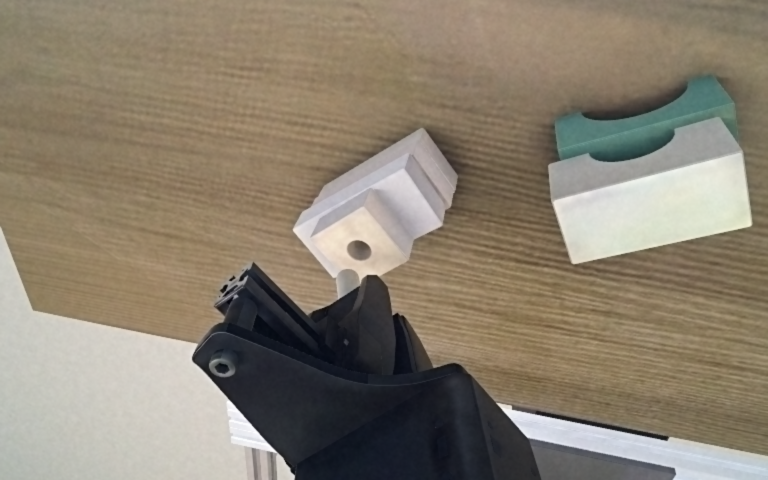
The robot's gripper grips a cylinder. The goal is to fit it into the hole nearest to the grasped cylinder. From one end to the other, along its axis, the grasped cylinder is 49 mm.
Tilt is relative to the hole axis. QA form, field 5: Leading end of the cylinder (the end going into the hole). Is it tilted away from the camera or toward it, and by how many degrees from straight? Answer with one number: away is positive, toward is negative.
18°

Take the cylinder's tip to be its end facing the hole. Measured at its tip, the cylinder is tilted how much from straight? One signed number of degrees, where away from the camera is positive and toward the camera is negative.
+18°

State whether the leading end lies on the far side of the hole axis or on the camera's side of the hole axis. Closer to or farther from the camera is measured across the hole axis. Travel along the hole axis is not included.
far side

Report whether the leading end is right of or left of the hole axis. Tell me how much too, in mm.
left, 0.3 mm
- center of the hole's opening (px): (359, 250)
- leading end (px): (347, 279)
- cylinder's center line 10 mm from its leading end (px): (349, 291)
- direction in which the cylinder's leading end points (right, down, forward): [-0.13, -0.38, 0.91]
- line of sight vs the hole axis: 39 deg

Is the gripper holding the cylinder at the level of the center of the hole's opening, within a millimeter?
no
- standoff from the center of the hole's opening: 16.0 mm
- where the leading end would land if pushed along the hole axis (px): (356, 254)
